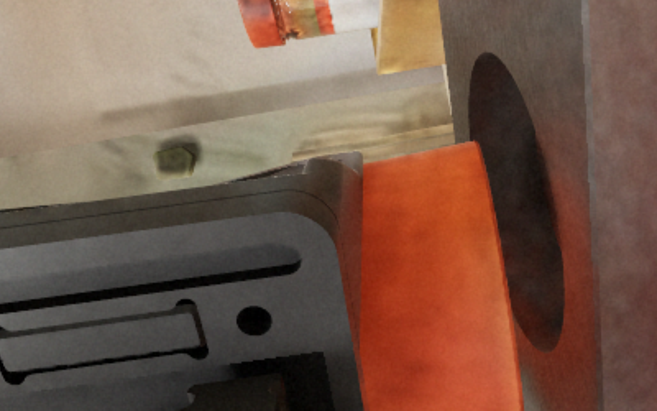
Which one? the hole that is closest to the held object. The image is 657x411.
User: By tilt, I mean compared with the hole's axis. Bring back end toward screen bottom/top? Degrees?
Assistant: Toward screen bottom, 3.6°
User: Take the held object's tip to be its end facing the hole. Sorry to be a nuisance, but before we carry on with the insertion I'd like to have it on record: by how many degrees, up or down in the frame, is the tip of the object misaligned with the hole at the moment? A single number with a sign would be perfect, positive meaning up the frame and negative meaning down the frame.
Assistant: -3.6°
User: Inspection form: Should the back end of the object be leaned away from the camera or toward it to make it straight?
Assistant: The back end should be leaned 8.0° toward the camera.
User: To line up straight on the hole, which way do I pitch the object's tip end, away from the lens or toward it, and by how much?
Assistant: Away from the lens, 8.0°
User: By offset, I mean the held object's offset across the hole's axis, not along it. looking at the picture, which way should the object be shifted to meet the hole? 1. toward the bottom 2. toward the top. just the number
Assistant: 2
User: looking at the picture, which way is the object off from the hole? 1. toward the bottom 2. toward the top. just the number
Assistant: 1
